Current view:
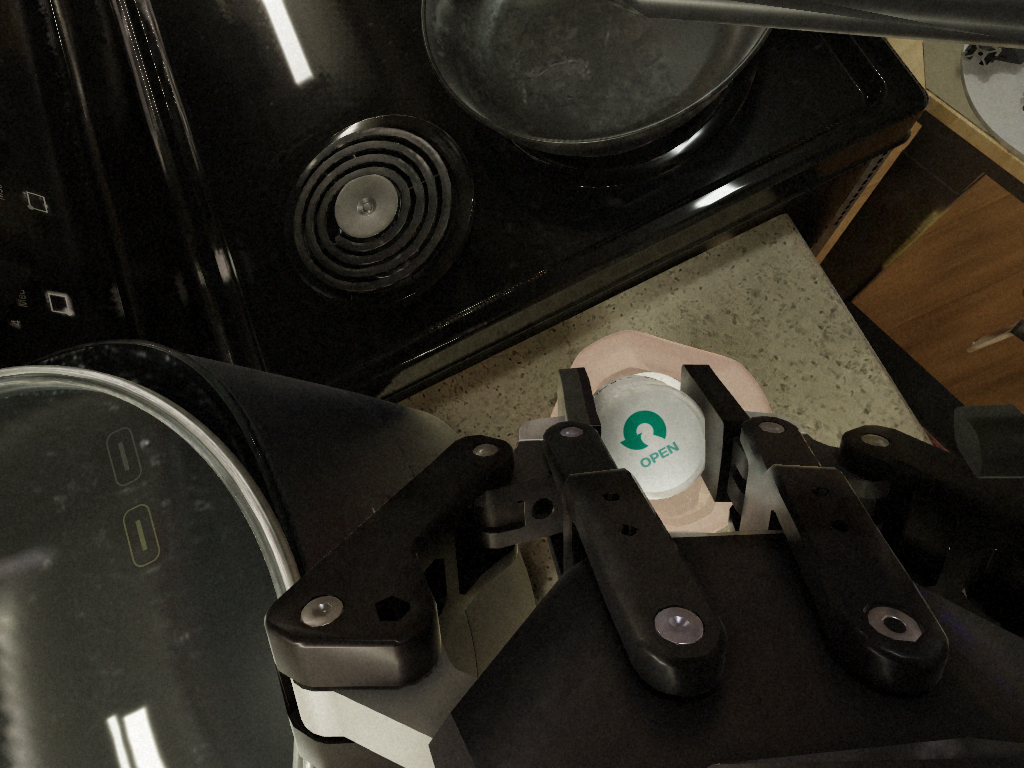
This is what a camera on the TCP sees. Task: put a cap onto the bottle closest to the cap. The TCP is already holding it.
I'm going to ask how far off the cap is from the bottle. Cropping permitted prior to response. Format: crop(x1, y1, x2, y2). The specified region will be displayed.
crop(550, 330, 770, 550)
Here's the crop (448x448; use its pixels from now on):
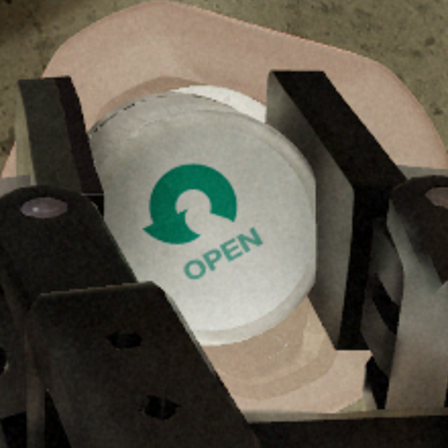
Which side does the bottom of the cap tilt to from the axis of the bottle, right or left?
Left
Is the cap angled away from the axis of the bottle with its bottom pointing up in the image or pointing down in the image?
Up
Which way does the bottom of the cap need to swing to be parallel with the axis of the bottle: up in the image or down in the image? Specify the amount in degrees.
Down, 16°
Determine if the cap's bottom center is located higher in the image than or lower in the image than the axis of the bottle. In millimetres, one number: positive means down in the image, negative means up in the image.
5
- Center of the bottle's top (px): x=199, y=171
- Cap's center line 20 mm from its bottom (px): x=200, y=231
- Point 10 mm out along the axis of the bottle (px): x=198, y=163
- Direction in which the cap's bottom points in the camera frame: [0.03, -0.10, 0.99]
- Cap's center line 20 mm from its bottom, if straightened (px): x=166, y=187
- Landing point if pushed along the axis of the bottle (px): x=174, y=207
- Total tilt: 20°
